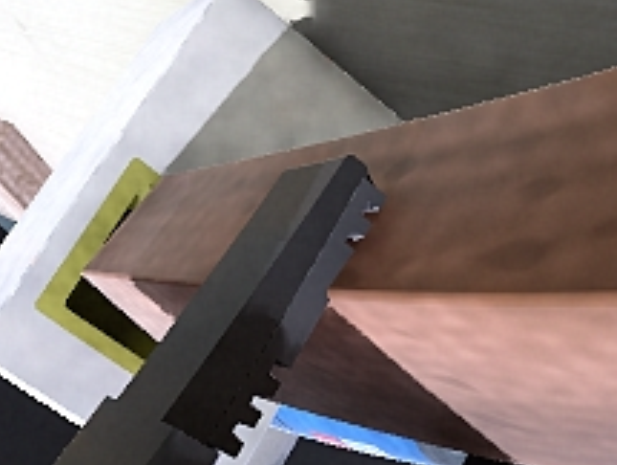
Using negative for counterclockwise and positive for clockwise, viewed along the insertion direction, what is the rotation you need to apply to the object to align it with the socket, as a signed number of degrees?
-7°
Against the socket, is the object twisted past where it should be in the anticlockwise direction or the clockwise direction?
clockwise
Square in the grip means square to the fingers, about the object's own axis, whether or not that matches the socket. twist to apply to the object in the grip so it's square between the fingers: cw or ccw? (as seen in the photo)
ccw
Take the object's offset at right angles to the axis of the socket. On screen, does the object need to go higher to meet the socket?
No
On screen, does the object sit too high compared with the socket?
Yes
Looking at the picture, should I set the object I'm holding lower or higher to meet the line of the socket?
lower
